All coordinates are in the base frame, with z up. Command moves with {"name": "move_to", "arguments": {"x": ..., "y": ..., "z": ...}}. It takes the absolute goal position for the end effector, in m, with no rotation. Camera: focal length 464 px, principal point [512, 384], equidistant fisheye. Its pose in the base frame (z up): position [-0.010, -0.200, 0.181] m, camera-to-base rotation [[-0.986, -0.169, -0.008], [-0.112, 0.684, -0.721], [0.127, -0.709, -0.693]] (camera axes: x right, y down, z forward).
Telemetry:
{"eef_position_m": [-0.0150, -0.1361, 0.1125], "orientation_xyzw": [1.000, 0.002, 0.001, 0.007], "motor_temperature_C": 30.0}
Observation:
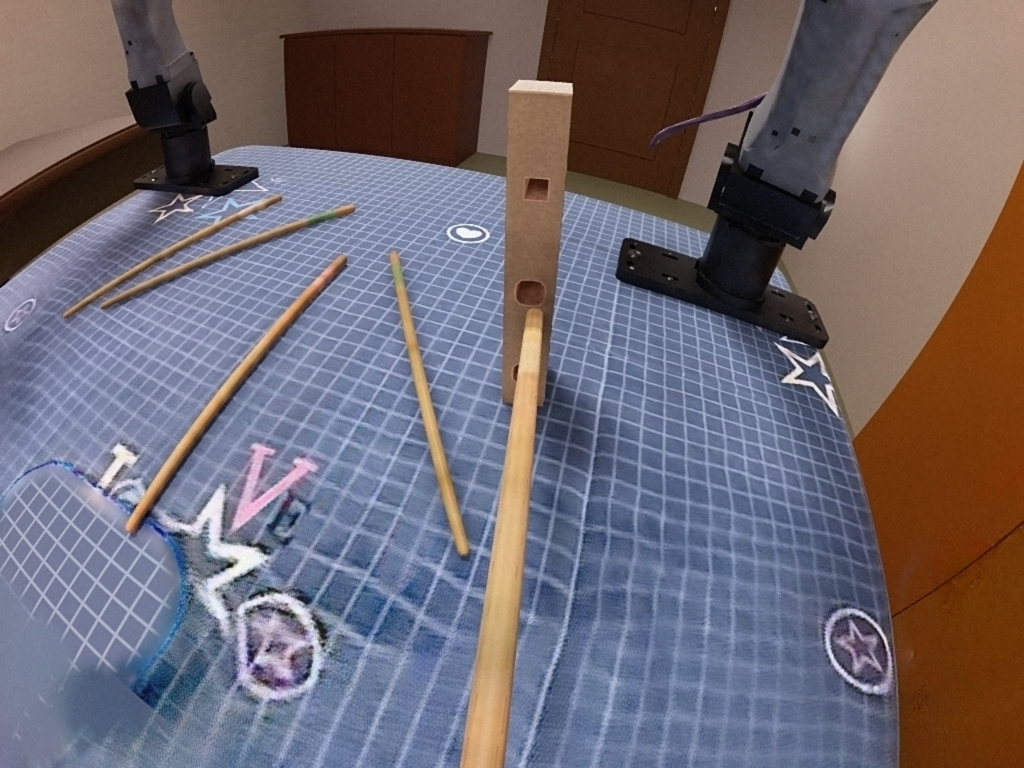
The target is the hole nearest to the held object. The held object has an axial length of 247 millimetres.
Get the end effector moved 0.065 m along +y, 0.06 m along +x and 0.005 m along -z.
{"name": "move_to", "arguments": {"x": 0.0450, "y": -0.0711, "z": 0.1075}}
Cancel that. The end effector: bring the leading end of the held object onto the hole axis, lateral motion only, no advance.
{"name": "move_to", "arguments": {"x": -0.0118, "y": -0.1361, "z": 0.1119}}
